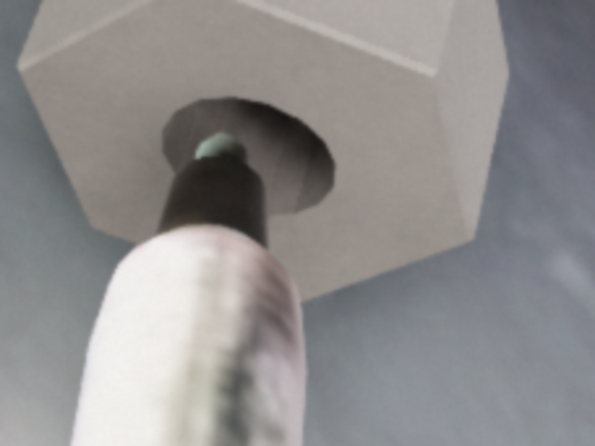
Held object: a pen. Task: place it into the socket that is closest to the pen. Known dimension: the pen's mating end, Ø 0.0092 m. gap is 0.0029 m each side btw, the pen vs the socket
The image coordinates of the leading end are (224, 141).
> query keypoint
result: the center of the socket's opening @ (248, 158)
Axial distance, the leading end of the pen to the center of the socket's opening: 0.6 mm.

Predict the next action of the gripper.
Tilt the pen's back end 7° left and 12° away from the camera, pivoting on its leading end. Move the pen 2.4 mm right and 2.1 mm away from the camera. Then push it straight in.
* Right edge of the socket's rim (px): (334, 185)
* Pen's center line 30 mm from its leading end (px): (192, 406)
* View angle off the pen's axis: 40°
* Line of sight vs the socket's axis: 52°
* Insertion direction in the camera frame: [0.21, -0.83, 0.52]
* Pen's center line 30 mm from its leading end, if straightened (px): (131, 440)
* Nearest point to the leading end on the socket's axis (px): (246, 164)
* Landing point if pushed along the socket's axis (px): (225, 135)
